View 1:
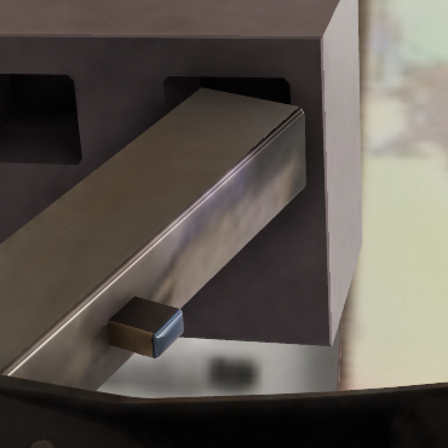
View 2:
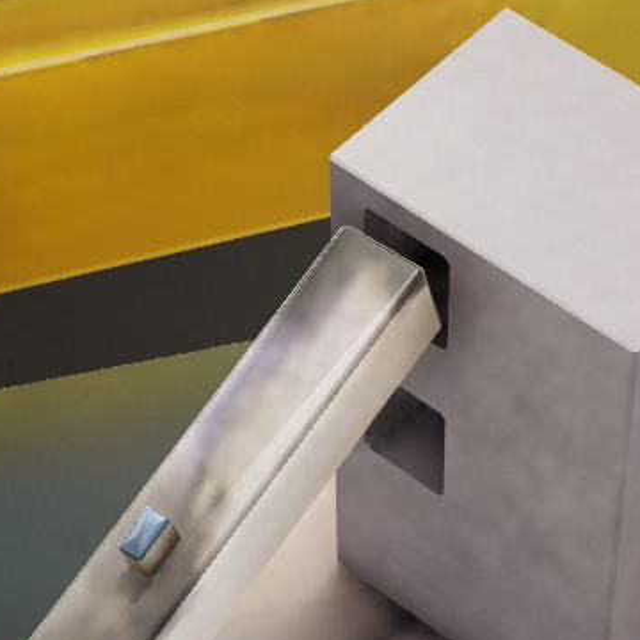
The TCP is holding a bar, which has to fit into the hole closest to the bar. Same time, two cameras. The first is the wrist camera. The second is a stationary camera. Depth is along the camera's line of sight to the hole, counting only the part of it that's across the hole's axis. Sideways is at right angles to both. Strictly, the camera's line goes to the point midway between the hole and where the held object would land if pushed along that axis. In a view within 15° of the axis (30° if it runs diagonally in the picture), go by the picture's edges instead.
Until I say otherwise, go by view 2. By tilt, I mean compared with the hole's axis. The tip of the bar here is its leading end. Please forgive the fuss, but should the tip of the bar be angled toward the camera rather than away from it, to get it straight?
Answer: No
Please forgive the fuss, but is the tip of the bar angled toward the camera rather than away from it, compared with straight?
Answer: Yes
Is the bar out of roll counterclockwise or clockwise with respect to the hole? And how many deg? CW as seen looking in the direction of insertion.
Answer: 2° clockwise
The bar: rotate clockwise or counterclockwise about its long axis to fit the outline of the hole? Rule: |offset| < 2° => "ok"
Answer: Counterclockwise
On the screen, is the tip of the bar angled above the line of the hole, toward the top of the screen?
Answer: Yes
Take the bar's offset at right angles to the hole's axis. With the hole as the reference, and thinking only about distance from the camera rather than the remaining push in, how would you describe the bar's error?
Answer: Closer to the camera than the target
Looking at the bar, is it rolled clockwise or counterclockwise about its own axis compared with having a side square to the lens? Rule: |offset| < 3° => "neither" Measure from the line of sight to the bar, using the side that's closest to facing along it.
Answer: Counterclockwise
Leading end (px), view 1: [253, 136]
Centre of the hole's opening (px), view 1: [228, 124]
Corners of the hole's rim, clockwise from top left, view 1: [162, 76], [289, 78], [293, 171], [170, 167]
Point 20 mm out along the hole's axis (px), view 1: [203, 169]
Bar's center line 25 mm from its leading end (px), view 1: [181, 199]
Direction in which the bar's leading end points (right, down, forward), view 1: [0.51, -0.47, 0.72]
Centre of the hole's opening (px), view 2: [405, 279]
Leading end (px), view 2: [395, 273]
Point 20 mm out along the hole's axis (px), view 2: [322, 353]
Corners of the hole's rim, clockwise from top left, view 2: [363, 205], [449, 260], [447, 352], [364, 298]
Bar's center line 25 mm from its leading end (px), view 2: [302, 398]
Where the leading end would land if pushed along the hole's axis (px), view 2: [409, 260]
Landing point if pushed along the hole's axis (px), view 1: [257, 128]
